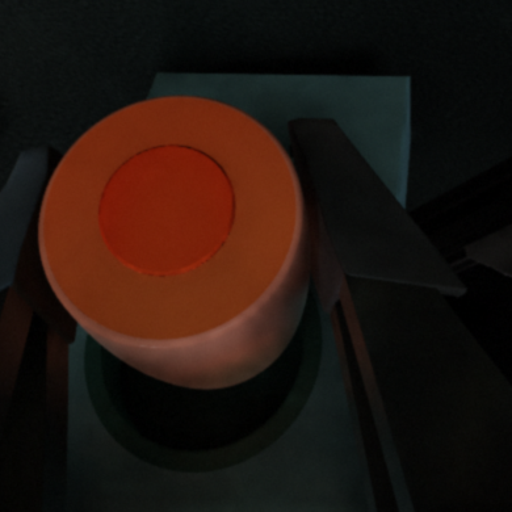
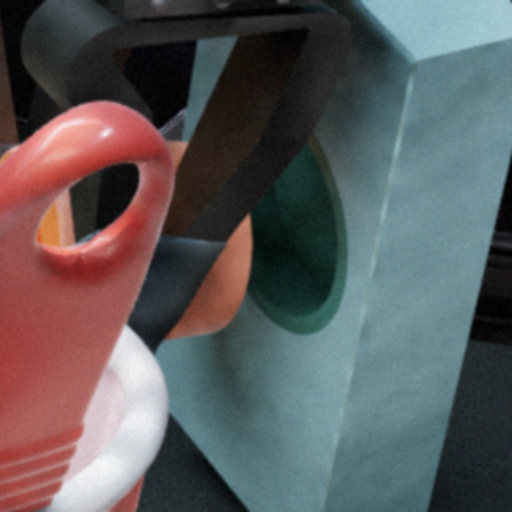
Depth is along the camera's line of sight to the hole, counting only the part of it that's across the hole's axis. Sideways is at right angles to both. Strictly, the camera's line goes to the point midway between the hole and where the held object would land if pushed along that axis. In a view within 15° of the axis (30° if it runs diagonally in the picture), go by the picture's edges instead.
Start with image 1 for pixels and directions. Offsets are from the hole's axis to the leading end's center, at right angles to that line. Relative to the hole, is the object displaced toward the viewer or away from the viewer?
Away from the viewer
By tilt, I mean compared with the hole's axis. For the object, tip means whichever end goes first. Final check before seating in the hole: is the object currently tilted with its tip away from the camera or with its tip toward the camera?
It is tilted with its tip 11.6° away from the camera.
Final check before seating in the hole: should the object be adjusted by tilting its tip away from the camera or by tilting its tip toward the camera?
It should be adjusted by tilting its tip 11.6° toward the camera.
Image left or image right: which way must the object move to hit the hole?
Image left
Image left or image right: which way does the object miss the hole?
Image right
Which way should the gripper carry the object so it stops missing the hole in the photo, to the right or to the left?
It should carry it to the left.
